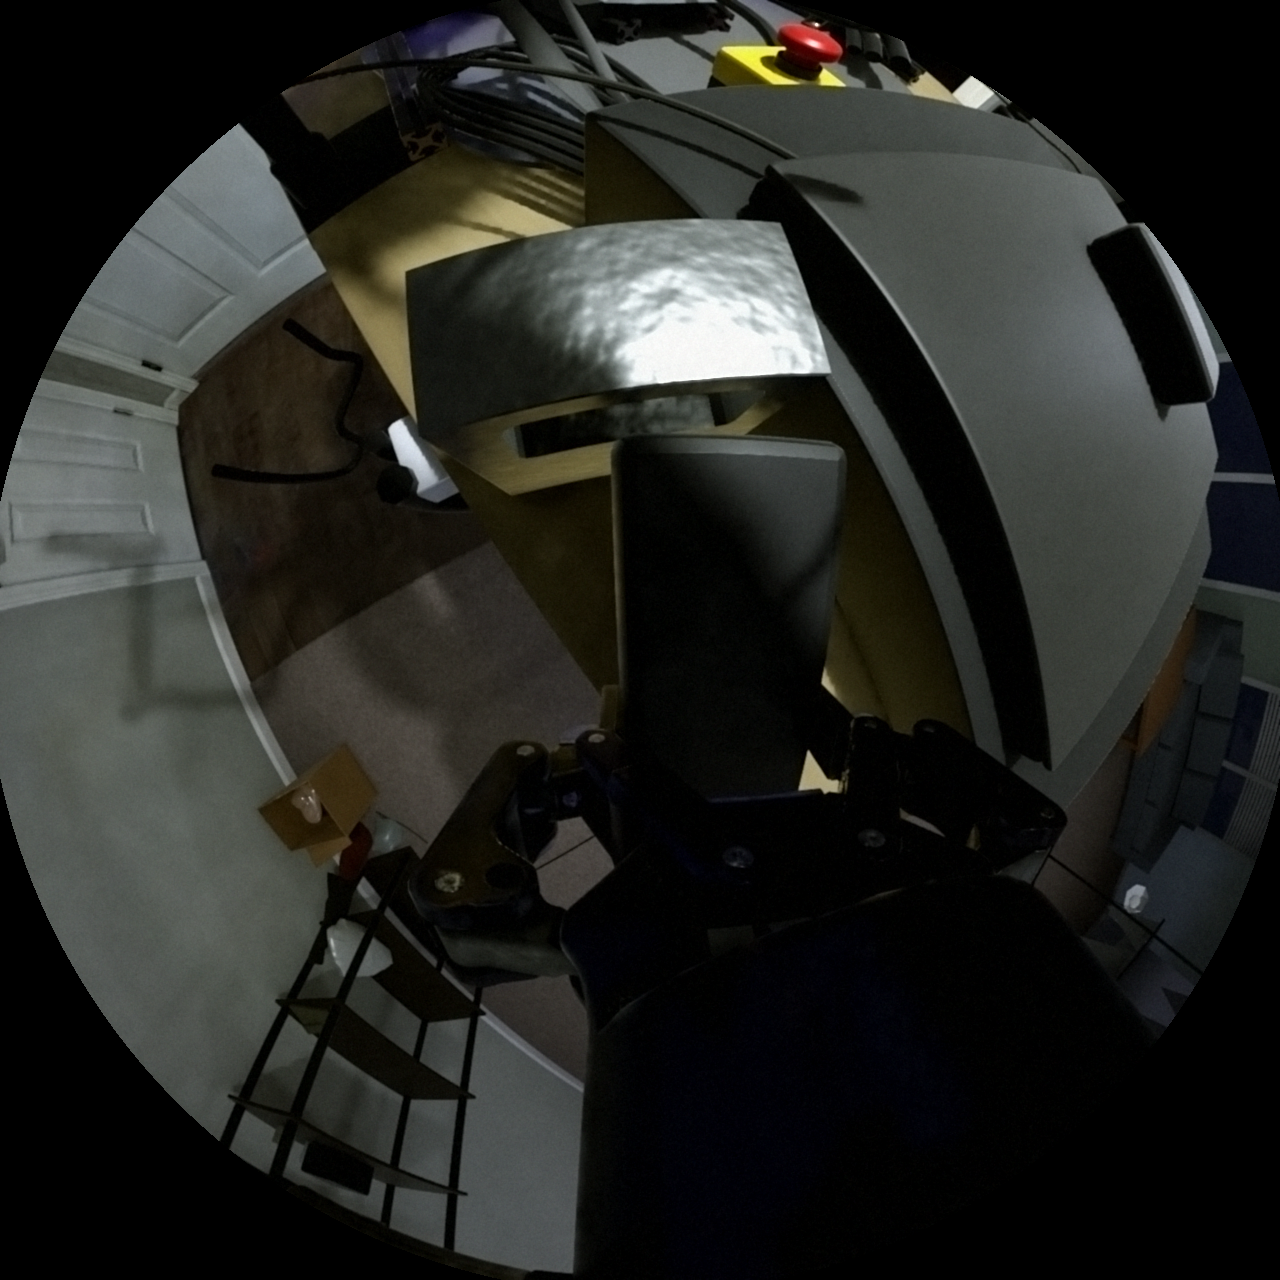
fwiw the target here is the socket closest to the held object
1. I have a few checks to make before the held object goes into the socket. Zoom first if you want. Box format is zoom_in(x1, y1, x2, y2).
zoom_in(390, 200, 1080, 890)
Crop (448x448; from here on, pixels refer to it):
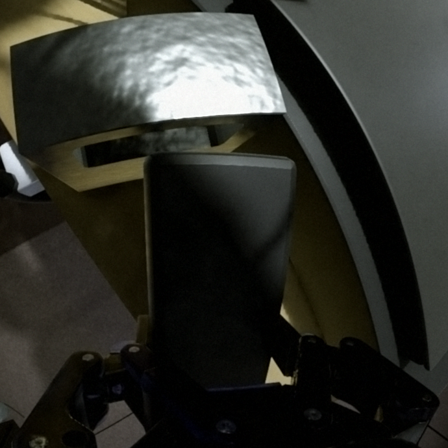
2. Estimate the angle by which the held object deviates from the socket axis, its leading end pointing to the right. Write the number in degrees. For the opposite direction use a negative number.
11
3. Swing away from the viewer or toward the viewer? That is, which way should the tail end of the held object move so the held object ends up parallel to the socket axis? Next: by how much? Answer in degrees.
10 degrees toward
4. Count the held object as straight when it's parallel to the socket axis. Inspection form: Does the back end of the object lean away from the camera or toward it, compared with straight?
The back end leans 10° away from the camera.
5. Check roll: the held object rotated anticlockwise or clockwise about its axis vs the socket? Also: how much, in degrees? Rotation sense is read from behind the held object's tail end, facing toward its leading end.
1 degree anticlockwise
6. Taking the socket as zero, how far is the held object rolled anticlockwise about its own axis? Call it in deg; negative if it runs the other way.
1
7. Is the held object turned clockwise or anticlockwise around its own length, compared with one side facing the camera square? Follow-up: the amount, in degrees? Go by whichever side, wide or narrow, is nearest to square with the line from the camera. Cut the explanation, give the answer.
16 degrees clockwise
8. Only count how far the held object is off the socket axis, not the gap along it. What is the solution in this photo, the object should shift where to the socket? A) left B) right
A
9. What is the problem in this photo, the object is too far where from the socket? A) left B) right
B
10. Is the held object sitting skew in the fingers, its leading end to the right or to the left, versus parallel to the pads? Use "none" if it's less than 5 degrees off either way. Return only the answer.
none
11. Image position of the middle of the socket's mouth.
(157, 144)
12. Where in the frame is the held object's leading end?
(218, 153)
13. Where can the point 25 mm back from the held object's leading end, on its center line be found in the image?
(217, 207)
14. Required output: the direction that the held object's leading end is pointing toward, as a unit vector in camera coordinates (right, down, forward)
[-0.02, -0.91, -0.41]
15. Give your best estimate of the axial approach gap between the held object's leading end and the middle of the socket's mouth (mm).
8.2
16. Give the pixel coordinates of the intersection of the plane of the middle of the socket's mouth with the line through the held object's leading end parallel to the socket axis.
(214, 135)
